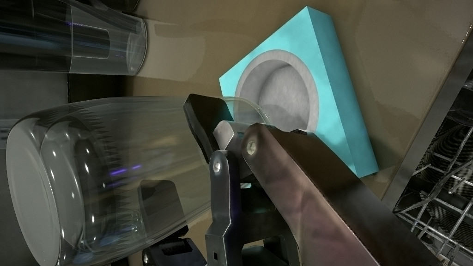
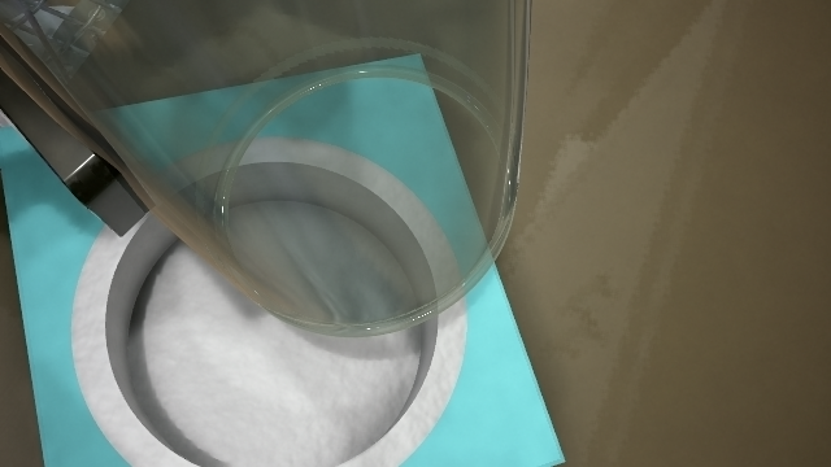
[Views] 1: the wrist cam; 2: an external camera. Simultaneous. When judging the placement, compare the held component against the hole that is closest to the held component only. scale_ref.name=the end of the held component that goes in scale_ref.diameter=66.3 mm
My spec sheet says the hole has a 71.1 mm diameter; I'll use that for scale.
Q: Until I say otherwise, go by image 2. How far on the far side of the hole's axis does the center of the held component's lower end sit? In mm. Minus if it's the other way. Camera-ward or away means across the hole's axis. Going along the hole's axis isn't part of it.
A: 23

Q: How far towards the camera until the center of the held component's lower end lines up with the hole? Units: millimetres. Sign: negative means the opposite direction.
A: 23

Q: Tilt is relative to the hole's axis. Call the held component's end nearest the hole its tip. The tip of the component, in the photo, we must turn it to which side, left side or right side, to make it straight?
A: left

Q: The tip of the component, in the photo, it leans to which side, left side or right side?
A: right

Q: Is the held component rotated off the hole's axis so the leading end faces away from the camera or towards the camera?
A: Towards

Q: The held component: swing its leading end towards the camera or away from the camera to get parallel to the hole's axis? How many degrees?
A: Away, 3 deg
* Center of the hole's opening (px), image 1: [268, 109]
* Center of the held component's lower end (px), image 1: [238, 140]
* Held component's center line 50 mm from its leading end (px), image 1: [189, 153]
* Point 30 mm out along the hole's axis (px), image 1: [236, 110]
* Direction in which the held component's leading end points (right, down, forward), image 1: [0.58, -0.14, 0.80]
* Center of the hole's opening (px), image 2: [278, 308]
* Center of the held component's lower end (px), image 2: [364, 193]
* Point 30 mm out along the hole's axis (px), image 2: [275, 266]
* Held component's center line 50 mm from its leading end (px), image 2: [302, 40]
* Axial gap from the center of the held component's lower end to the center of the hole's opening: 15 mm
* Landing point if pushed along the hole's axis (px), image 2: [358, 220]
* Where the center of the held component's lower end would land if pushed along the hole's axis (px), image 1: [253, 138]

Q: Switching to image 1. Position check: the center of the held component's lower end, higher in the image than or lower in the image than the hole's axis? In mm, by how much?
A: Lower, 21 mm
